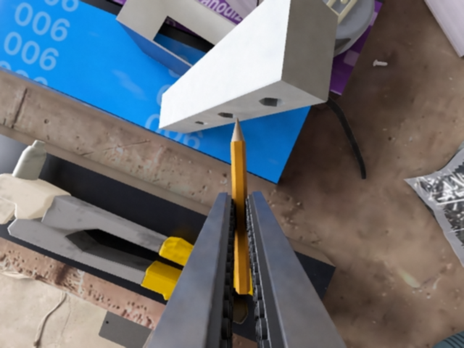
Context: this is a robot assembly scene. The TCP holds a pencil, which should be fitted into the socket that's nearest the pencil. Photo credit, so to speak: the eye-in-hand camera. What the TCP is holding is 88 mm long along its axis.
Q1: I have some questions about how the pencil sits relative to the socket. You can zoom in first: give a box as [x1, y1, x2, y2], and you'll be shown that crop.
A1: [190, 90, 290, 190]
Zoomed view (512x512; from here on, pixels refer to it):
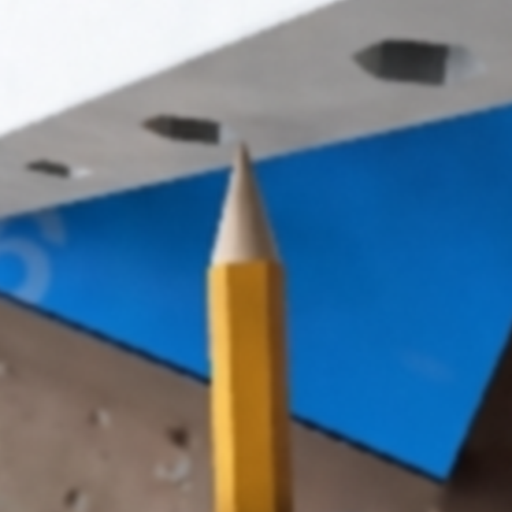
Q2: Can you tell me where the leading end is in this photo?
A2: (242, 143)
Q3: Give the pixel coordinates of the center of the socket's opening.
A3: (190, 130)
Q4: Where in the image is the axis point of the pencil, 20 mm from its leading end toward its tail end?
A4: (249, 347)
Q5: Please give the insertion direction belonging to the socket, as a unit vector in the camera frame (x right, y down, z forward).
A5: [0.11, -0.99, -0.03]
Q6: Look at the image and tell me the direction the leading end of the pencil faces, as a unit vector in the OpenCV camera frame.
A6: [-0.03, -1.00, -0.03]
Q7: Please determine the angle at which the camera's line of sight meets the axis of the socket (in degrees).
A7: 76
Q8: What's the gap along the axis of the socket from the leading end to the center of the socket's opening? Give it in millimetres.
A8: 1.5 mm
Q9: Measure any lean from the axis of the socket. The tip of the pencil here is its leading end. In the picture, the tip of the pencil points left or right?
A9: left
